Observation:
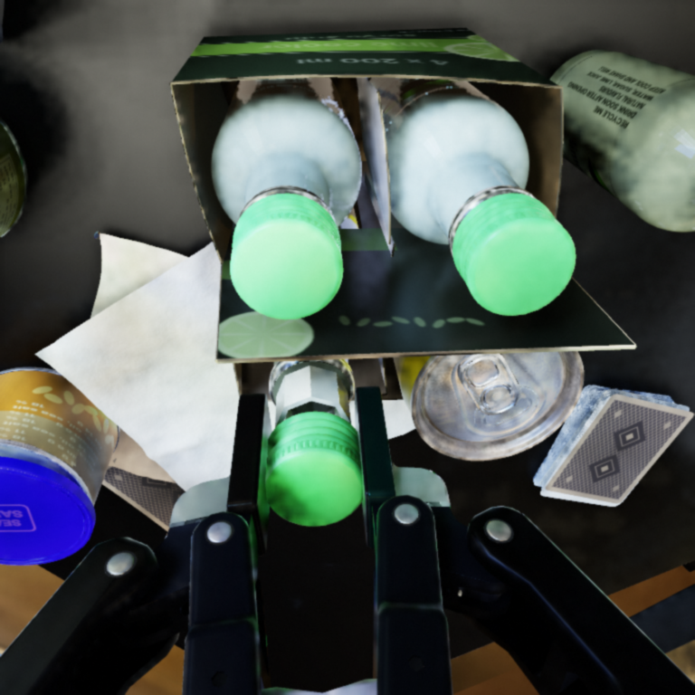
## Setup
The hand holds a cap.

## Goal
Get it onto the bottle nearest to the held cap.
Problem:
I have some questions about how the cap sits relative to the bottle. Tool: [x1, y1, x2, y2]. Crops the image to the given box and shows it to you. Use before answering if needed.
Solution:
[230, 360, 410, 540]
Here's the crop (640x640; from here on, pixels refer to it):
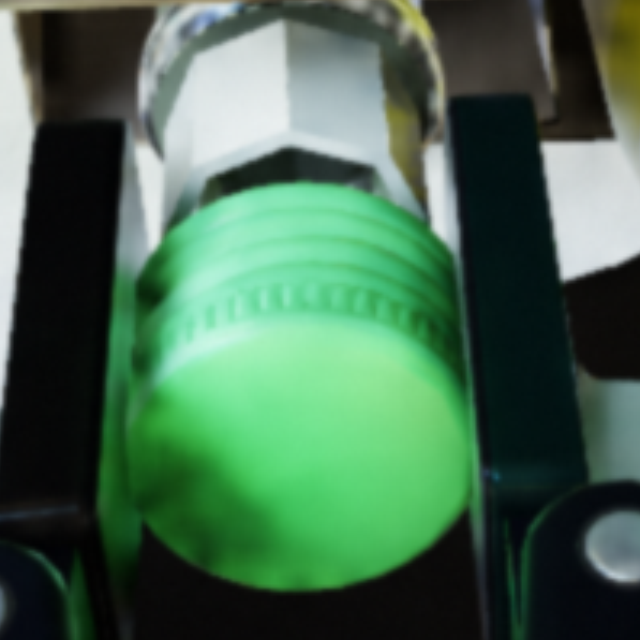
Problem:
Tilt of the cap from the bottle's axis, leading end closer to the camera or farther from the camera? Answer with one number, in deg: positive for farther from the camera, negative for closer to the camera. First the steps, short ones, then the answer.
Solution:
If it were straight, the cap would be seen about 44° from end-on
It's seen about 38° from end-on
Its tail end leans 44 - 38 = 6° closer to the camera, so its leading end points farther from the camera
Final answer: +6
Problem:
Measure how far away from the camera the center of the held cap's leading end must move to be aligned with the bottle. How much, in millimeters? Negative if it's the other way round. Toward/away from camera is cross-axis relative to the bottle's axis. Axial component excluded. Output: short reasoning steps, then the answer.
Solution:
Leading end at [300, 310], bottle at [296, 233]
Gap along the axis ≈ 4.2 mm
Pushed straight on, it lands at [299, 272]
Its miss has a component of 39.6 px farther from the camera
Scale that way ≈ 9.74 px/mm
Offset = 39.6 / 9.74 = 4.1 mm
Final answer: -4.1
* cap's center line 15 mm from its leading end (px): [304, 446]
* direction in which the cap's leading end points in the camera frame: [-0.06, -0.48, 0.88]
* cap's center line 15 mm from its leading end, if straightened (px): [306, 460]
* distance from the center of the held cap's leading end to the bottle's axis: 4.1 mm
